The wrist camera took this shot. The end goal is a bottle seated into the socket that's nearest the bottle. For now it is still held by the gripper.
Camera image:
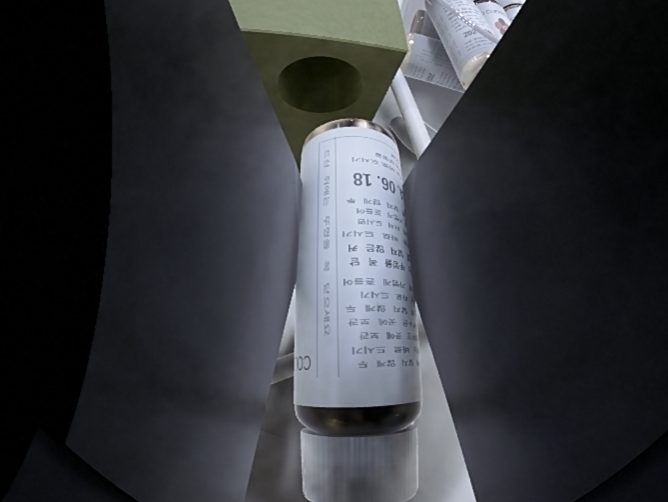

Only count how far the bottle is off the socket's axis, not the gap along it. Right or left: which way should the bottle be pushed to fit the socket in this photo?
It should be pushed to the left.

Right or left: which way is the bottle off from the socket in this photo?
It's off to the right.

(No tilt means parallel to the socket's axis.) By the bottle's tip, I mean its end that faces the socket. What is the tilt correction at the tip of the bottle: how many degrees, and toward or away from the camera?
7.1° toward the camera

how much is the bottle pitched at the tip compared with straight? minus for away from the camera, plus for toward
-7.1°
